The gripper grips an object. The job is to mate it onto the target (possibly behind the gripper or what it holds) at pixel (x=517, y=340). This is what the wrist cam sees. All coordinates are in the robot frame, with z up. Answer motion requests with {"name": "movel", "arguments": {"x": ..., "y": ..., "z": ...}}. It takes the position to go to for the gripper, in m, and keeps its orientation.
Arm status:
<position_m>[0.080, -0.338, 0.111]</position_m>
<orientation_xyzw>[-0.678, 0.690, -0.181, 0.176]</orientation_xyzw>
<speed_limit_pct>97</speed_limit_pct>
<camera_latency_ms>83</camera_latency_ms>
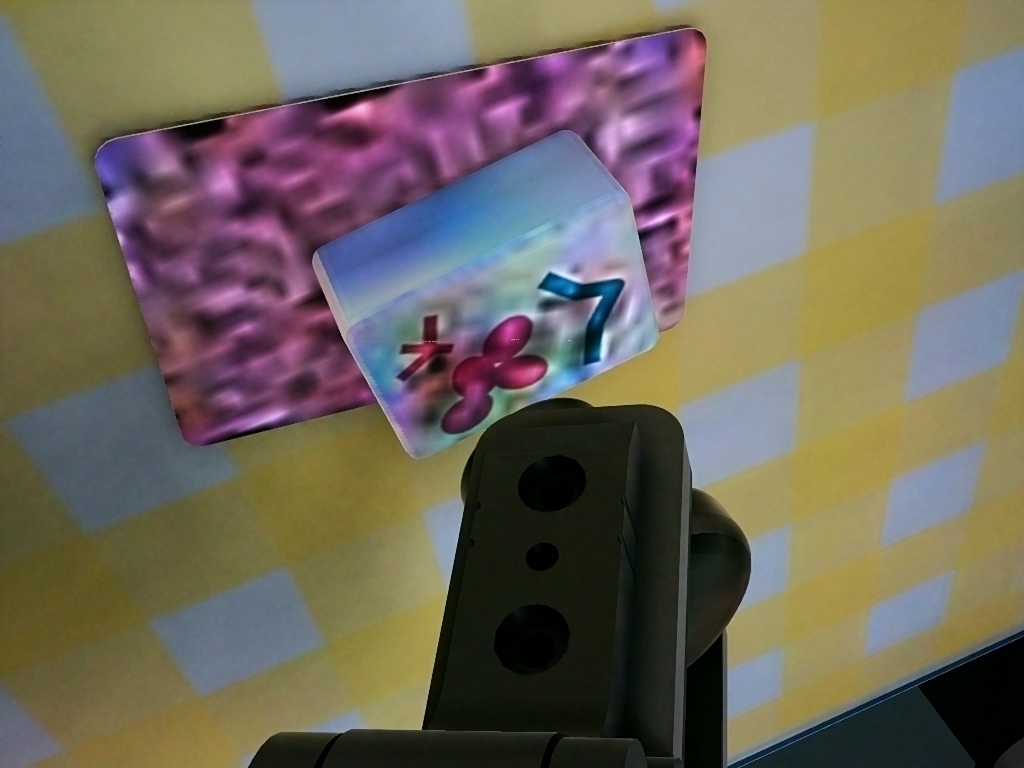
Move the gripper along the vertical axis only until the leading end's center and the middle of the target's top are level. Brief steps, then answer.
Now at [0.080, -0.338, 0.111]
Move by [0.000, 0.000, -0.021]
x: 0.080 + 0.000 = 0.080
y: -0.338 + 0.000 = -0.338
z: 0.111 - 0.021 = 0.090
=> {"name": "movel", "arguments": {"x": 0.080, "y": -0.338, "z": 0.090}}

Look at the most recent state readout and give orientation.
[-0.678, 0.690, -0.181, 0.176]
